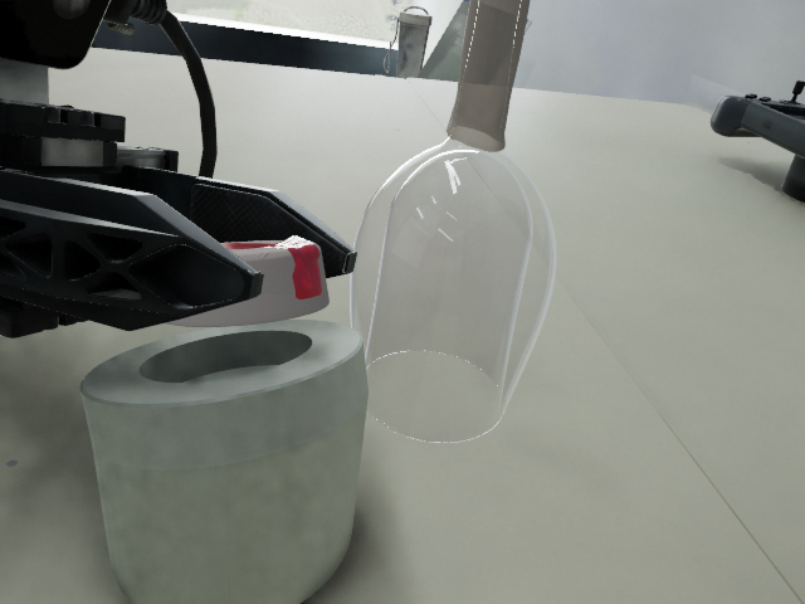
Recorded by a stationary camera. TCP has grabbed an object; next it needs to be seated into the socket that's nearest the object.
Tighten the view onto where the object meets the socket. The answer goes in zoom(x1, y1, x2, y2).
zoom(60, 140, 490, 570)
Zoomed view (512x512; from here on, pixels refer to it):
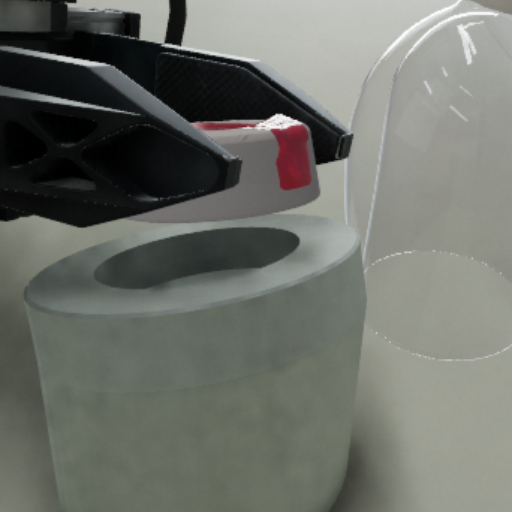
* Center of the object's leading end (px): [220, 201]
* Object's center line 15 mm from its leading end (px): [213, 126]
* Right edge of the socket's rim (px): [299, 237]
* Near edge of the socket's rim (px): [202, 283]
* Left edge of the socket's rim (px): [92, 272]
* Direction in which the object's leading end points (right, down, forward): [0.04, 0.98, 0.18]
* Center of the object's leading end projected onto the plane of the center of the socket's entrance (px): [227, 252]
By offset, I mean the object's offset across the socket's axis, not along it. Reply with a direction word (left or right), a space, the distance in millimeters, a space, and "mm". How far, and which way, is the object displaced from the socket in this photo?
right 5.6 mm
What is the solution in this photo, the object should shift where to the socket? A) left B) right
A
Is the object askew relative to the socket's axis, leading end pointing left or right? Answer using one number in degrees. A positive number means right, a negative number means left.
-3
